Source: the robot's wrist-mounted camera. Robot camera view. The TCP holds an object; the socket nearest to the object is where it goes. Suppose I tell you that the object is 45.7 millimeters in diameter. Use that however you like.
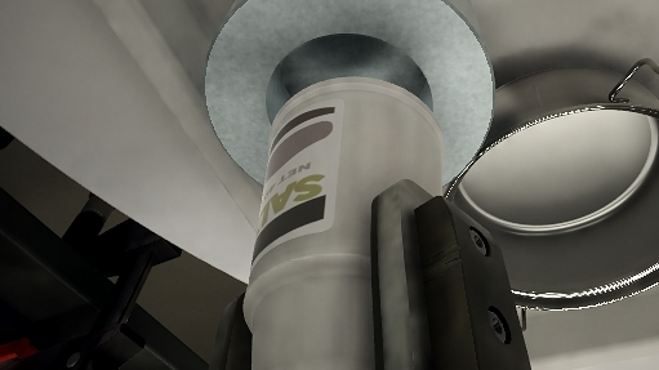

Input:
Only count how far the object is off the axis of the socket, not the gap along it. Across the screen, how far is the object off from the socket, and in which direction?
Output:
3.0 mm to the right

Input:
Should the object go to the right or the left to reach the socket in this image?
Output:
The left

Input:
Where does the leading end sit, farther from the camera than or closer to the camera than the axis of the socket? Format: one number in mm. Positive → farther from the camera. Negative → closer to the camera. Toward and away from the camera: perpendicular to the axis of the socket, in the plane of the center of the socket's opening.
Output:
2.7

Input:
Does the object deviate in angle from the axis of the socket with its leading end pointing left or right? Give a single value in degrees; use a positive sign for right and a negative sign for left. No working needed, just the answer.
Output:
0

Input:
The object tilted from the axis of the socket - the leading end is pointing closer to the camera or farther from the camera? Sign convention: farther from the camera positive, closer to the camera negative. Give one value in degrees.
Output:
-2

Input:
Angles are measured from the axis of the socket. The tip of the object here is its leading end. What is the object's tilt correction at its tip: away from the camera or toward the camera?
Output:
The tip needs 2° away from the camera.
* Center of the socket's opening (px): (349, 110)
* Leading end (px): (357, 149)
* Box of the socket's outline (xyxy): [265, 33, 432, 173]
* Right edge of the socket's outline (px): (432, 117)
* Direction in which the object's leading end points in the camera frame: [0.02, -0.62, 0.78]
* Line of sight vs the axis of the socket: 34°

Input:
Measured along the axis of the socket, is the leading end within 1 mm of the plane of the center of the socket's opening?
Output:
No
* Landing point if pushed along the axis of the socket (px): (359, 118)
